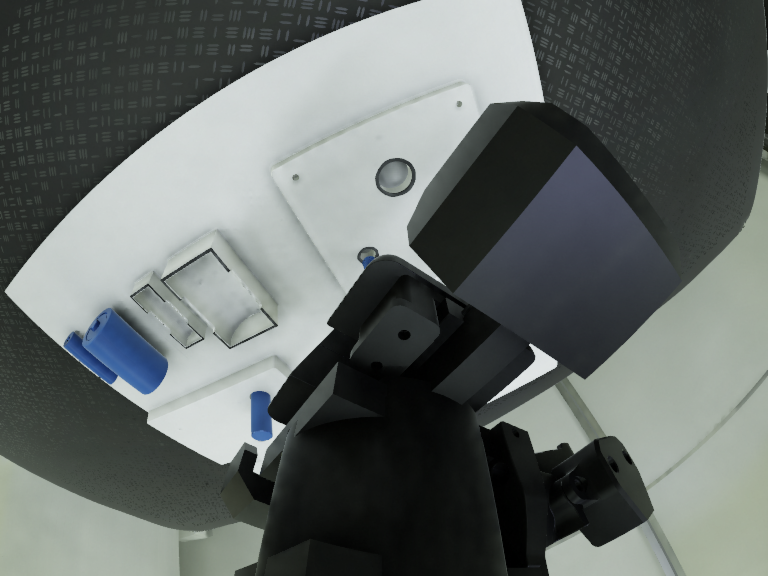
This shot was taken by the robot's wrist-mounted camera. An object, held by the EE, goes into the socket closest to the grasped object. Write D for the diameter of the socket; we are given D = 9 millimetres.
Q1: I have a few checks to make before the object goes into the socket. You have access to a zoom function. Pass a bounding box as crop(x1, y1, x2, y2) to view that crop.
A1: crop(320, 200, 420, 300)
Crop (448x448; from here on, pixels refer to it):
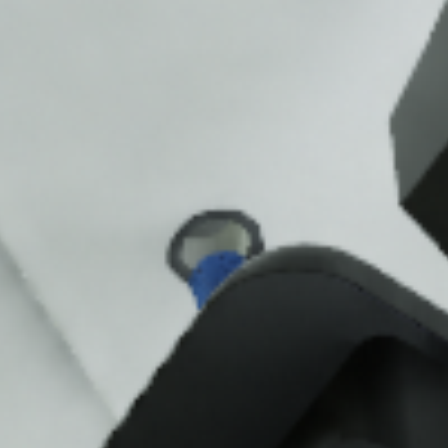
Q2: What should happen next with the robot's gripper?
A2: Tilt the object's back end 3° left and 6° towards the camera, pivoting on its leading end. Move the object 1 mm right and 6 mm away from the camera. Then push it straight in.
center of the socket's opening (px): (216, 249)
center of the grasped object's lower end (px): (221, 277)
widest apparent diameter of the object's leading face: 67 px
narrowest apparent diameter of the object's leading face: 50 px
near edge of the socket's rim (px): (206, 222)
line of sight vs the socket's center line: 35°
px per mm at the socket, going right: 7.7
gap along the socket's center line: 14 mm
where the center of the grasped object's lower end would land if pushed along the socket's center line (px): (199, 217)
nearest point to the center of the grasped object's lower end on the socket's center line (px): (239, 310)
